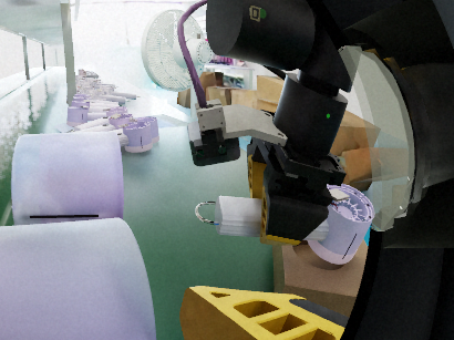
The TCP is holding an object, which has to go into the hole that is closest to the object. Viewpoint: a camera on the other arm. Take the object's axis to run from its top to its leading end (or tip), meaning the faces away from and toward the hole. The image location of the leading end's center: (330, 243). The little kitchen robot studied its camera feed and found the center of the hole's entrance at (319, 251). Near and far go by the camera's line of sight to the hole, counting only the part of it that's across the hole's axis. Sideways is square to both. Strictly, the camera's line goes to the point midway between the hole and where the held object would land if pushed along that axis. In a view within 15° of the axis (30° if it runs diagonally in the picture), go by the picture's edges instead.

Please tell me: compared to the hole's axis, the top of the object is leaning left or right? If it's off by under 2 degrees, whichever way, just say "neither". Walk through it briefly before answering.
Leading end at (330, 243)
50 mm back along its center line: (348, 204)
If it were straight, that would be at (343, 199)
The difference has a component of 5.7 px right
At about 0.89 px/mm, that's 5.7 / 0.89 = 6.4 mm
Its top leans asin(6.4 / 50) = 7° that way, so its leading end points left
Final answer: Right

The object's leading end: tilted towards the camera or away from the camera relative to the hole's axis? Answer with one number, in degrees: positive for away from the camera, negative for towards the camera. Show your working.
If it were straight, the object would be seen about 64° from end-on
It's seen about 56° from end-on
Its top leans 64 - 56 = 8° towards the camera, so its leading end points away from the camera
Final answer: 8

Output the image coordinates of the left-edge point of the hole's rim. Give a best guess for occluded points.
(293, 240)

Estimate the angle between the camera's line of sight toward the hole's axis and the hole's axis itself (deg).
62

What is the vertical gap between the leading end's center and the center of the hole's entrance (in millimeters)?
11.2

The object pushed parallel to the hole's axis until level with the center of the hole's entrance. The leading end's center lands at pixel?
(326, 252)
